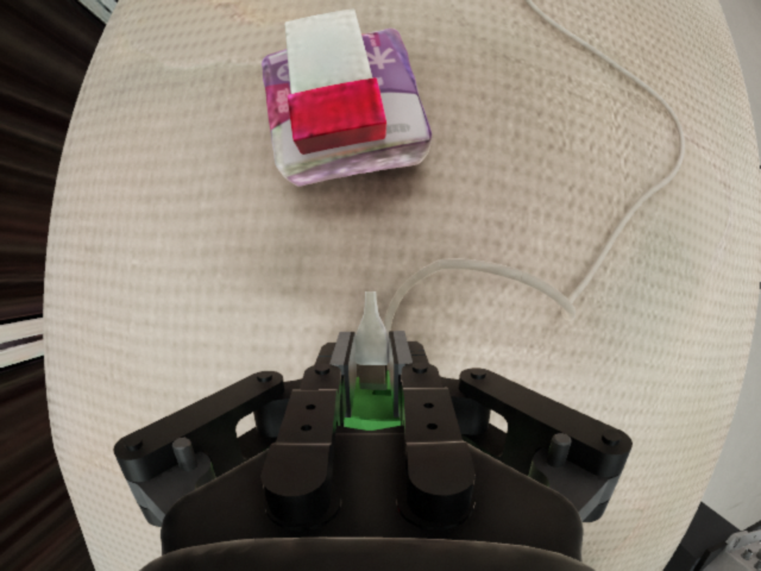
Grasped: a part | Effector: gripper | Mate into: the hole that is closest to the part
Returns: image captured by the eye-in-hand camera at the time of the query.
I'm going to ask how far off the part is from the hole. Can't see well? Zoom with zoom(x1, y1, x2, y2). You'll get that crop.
zoom(270, 280, 450, 460)
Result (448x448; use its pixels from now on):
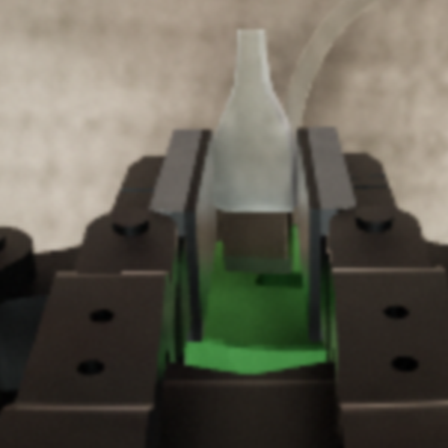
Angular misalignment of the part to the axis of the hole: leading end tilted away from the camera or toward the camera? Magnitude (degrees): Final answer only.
2 deg toward
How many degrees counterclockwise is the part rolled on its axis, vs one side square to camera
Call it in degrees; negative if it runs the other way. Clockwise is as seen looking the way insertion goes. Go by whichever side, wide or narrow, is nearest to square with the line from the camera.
-14
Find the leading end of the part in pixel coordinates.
(258, 270)
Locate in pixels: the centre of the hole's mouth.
(299, 279)
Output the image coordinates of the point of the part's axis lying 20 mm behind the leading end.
(255, 164)
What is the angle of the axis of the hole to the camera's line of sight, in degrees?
70
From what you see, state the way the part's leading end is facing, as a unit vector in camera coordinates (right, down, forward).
[0.03, 1.00, 0.03]
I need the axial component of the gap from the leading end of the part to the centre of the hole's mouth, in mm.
2.1
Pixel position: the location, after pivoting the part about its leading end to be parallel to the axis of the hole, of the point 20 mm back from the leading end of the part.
(255, 164)
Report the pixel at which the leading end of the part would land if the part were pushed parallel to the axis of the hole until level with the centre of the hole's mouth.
(259, 281)
